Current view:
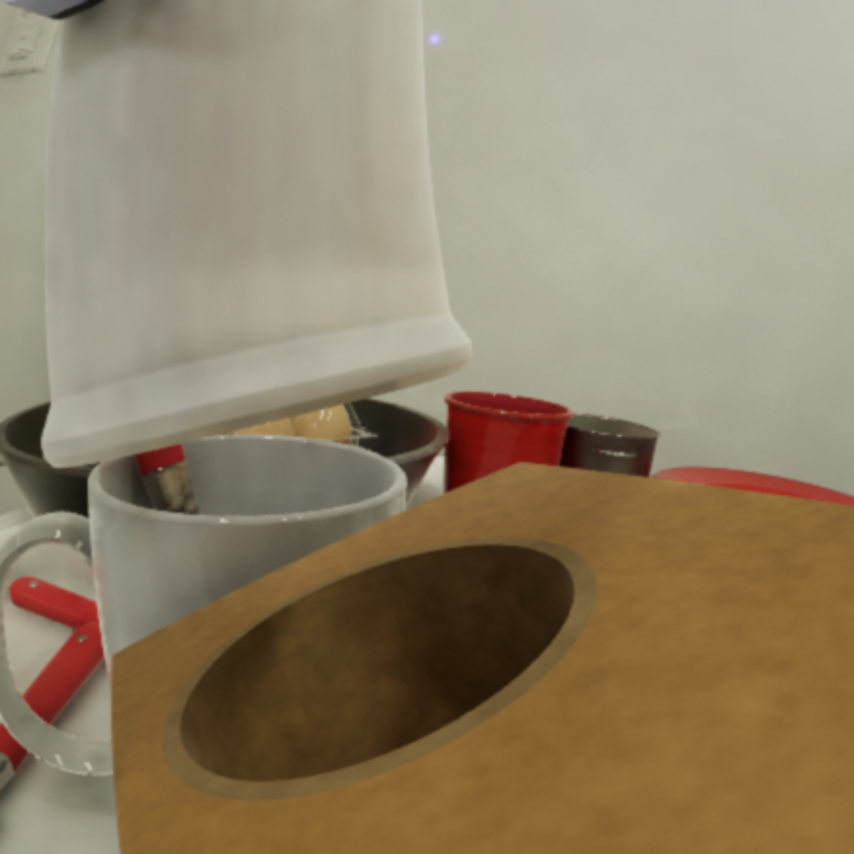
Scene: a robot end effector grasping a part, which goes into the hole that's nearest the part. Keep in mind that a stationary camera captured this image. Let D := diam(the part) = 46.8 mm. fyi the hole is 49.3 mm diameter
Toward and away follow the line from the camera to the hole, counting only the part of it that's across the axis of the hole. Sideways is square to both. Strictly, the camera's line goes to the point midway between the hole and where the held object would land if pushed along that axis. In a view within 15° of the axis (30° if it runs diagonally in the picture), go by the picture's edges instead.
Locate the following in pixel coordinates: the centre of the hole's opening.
(367, 637)
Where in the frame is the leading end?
(257, 402)
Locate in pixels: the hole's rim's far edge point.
(340, 579)
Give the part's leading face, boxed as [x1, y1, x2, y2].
[47, 360, 473, 469]
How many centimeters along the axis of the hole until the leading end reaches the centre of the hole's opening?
2.8 cm
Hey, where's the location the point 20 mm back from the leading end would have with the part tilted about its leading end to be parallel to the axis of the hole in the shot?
(215, 217)
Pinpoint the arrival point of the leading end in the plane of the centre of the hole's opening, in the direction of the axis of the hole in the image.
(343, 644)
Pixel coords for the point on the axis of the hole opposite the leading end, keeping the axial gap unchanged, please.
(283, 392)
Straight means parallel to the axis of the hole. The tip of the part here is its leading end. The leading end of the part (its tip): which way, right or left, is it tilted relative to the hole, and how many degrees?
Left, 7°
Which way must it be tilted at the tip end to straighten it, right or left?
right
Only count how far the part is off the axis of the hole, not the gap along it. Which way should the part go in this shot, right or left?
It should go right.
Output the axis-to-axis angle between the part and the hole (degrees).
7 deg
